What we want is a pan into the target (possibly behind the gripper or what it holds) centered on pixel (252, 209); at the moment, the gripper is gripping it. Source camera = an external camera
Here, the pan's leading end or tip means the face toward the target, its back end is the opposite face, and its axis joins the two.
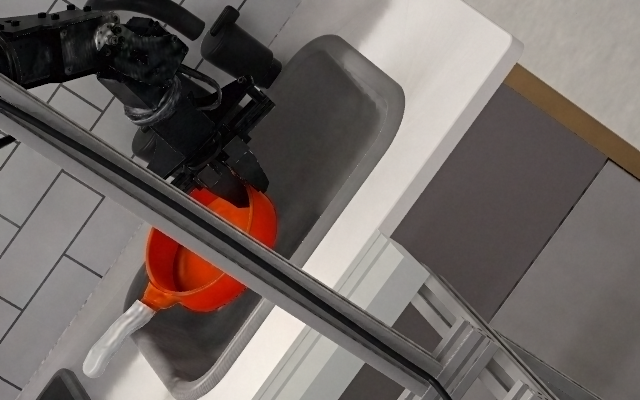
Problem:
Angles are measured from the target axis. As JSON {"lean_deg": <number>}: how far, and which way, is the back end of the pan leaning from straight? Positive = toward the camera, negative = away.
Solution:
{"lean_deg": 13}

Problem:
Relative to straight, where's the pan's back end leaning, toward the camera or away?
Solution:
It's leaning toward the camera.

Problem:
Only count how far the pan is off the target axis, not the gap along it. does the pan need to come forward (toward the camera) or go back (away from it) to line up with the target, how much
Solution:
back, 16 mm

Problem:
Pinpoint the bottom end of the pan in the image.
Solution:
(223, 249)

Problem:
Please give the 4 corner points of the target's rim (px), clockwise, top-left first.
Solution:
(311, 34), (398, 106), (189, 398), (119, 302)

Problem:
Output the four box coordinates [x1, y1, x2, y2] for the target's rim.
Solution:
[119, 34, 398, 398]

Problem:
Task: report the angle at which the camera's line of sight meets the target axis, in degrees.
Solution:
63 deg

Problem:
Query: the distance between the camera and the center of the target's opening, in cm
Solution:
166.6 cm

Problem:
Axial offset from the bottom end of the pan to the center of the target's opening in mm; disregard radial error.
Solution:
11 mm

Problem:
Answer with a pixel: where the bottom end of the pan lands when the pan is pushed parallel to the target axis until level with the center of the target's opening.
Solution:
(235, 257)
